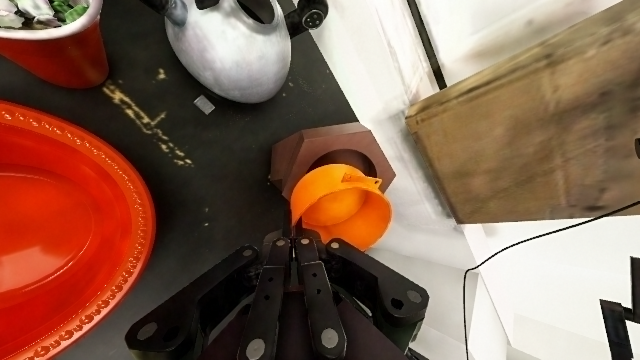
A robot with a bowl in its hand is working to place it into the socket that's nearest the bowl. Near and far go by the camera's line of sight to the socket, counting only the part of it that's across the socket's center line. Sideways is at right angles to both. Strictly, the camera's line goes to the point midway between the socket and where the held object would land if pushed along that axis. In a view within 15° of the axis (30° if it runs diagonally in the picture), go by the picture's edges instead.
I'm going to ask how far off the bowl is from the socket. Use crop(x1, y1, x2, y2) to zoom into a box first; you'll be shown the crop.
crop(220, 100, 410, 290)
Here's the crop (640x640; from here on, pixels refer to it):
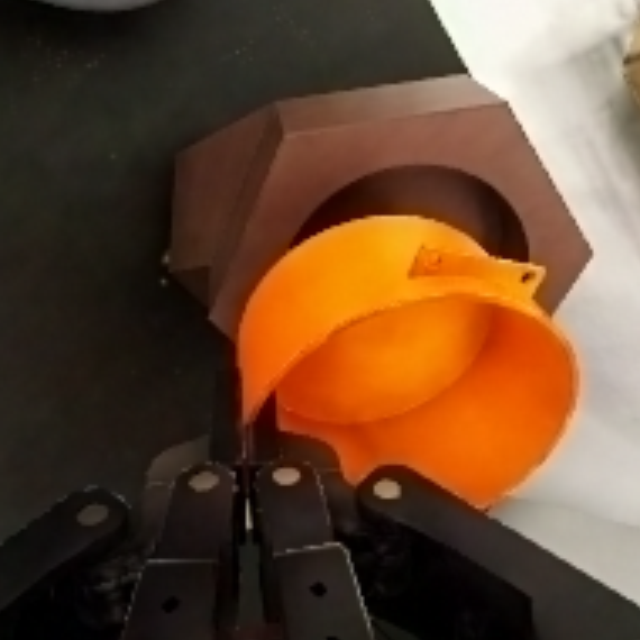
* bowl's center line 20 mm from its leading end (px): x=389, y=373
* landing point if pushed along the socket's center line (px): x=355, y=282

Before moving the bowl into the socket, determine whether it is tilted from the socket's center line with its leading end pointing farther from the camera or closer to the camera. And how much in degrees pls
5° closer

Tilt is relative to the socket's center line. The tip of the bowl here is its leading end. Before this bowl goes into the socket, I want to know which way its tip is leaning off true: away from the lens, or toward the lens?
Toward the lens

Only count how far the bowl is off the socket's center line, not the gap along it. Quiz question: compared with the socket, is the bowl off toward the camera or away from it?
Toward it

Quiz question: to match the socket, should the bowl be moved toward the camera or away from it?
Away from it
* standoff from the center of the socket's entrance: 26.6 mm
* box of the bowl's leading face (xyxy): [242, 214, 491, 419]

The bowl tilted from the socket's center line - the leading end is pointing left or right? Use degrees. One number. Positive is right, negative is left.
-1

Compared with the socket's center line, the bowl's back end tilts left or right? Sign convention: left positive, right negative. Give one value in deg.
-1
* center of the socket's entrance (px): x=406, y=286
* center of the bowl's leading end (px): x=371, y=327

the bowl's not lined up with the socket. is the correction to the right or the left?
to the right
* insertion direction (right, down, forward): [-0.15, -0.48, 0.86]
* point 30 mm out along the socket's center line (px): x=431, y=337
